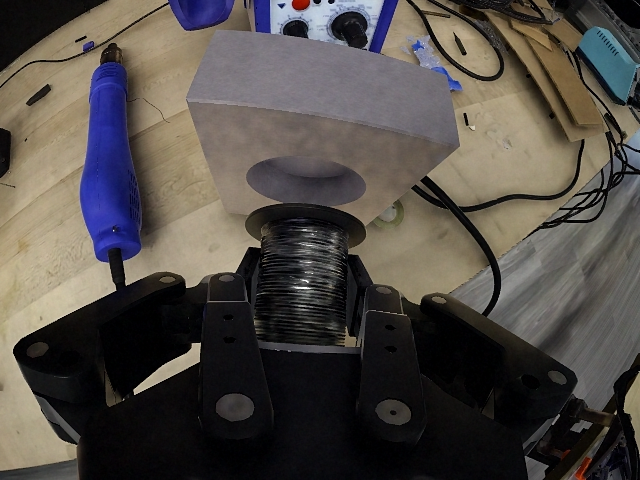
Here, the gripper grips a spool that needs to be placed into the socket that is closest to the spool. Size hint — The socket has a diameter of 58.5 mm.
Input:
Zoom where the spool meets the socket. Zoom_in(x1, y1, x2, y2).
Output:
zoom_in(120, 70, 430, 380)
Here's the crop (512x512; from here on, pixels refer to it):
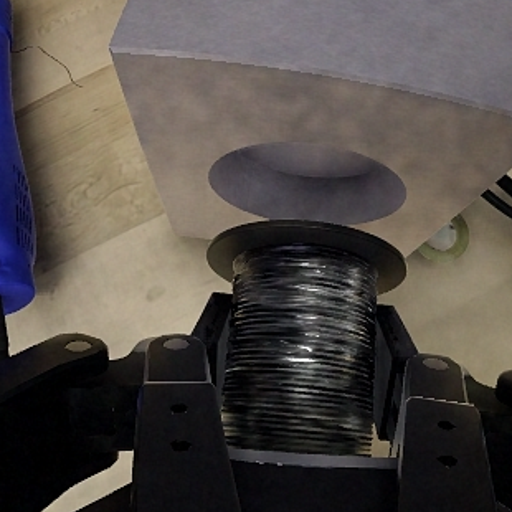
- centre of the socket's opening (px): (306, 191)
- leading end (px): (306, 264)
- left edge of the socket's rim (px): (209, 182)
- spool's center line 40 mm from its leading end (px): (294, 411)
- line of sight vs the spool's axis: 68°
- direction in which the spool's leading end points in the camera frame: [0.06, -0.94, 0.34]
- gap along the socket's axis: 23.0 mm
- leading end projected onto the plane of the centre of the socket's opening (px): (314, 188)
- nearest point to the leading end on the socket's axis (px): (299, 266)
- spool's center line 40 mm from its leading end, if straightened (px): (293, 411)
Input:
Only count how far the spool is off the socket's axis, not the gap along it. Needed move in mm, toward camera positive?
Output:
-2.5 mm
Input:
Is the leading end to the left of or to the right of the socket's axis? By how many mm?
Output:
right, 2.0 mm
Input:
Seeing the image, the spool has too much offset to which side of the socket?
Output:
The right
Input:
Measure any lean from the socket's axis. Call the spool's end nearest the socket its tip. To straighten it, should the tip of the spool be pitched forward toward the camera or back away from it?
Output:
The tip should be pitched forward toward the camera.
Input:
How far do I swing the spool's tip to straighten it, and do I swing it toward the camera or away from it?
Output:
6°, toward the camera
